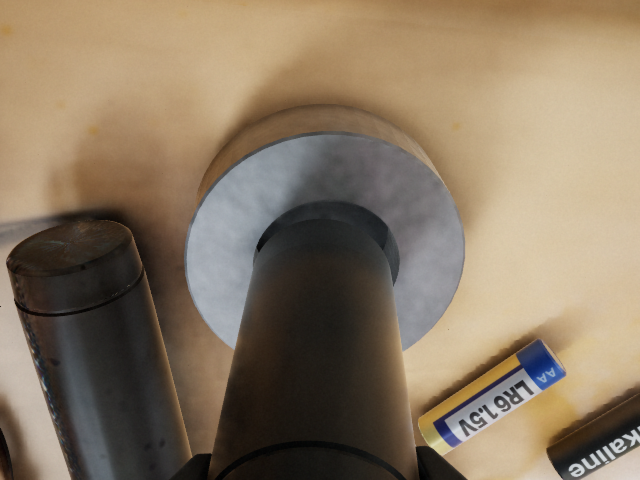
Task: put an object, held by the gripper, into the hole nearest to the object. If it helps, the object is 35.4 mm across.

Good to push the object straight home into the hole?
Not yet. Swing the object's back end 5° right and 4° away from the camera, pivoting on its leading end. Shift the object 1.8 mm right and 1.6 mm toward the camera. Then guide it straight in.
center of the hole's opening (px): [326, 266]
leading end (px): [321, 281]
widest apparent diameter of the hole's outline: 147 px
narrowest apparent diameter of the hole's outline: 126 px
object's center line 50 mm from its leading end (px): [316, 413]
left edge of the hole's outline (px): [253, 277]
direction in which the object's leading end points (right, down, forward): [0.02, -0.42, 0.91]
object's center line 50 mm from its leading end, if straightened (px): [340, 424]
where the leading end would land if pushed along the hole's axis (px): [320, 273]
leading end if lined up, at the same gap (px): [327, 275]
